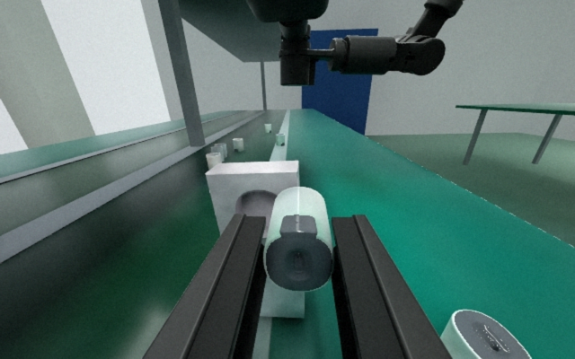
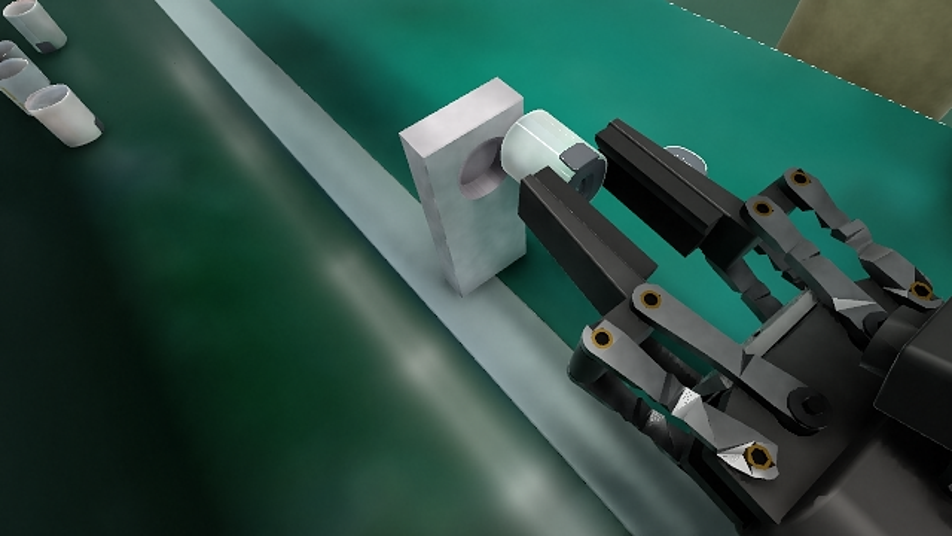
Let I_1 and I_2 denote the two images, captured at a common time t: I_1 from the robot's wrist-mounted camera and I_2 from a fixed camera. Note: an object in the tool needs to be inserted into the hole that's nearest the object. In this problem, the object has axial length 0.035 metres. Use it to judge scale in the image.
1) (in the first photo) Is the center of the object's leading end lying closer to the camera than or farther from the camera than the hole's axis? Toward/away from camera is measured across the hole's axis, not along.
Closer
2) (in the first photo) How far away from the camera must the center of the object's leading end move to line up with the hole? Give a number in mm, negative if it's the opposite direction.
7.2
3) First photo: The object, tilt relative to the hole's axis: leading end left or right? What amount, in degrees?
1° left
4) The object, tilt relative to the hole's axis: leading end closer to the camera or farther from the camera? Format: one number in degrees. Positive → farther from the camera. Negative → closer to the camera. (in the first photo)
0
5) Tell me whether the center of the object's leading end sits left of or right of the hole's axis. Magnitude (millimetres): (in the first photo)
19.8 mm right
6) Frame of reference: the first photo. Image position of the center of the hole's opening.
(261, 215)
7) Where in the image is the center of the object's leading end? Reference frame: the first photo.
(299, 212)
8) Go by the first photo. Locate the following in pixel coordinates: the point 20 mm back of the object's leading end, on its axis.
(299, 237)
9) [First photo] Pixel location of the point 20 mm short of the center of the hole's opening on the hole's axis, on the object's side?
(251, 240)
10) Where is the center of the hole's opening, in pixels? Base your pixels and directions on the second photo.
(486, 169)
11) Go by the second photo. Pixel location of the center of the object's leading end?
(525, 142)
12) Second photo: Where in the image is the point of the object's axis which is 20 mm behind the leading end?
(557, 168)
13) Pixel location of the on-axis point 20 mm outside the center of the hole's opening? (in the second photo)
(515, 197)
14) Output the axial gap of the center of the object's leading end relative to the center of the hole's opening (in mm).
0.3
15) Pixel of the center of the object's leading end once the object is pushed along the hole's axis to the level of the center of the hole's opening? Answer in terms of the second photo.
(524, 142)
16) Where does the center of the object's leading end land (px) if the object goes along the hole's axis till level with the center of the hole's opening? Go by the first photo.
(299, 211)
